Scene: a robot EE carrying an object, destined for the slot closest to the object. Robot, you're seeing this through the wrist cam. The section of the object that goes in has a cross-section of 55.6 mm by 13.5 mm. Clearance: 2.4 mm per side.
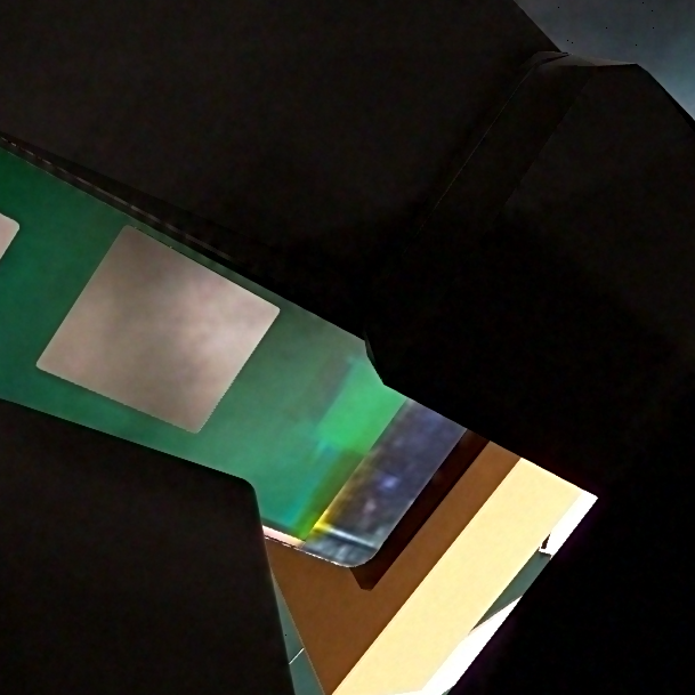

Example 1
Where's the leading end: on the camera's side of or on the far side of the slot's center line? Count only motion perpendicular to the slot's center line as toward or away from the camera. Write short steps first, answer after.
Leading end at (430, 456), slot at (419, 479)
Gap along the axis ≈ 20.7 mm
Pushed straight in, it lands at (481, 473)
Its miss has a component of 58.2 px towards the camera
Scale that way ≈ 3.31 px/mm
Offset = 58.2 / 3.31 = 17.6 mm
So: camera's side

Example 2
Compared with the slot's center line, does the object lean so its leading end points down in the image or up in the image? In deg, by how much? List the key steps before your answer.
Leading end at (430, 456)
50 mm back along its center line: (220, 350)
If it were straight, that would be at (241, 393)
The difference has a component of 40.1 px up in the image
At about 6.16 px/mm, that's 40.1 / 6.16 = 6.5 mm
Its tail end leans asin(6.5 / 50) = 7° that way, so its leading end points down in the image
So: 7 deg down

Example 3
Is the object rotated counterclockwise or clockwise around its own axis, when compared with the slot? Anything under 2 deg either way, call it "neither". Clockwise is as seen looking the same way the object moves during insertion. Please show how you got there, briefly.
Across its leading end, its midline runs from (361, 550) to (502, 359)
Matched to the slot, that would run from (361, 549) to (502, 359)
So it's rolled about 1° counterclockwise
So: neither

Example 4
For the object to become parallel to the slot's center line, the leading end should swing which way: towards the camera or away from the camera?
away

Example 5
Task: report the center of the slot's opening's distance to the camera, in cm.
15.7 cm

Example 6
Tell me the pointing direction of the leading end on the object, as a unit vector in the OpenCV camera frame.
[0.76, 0.50, 0.42]
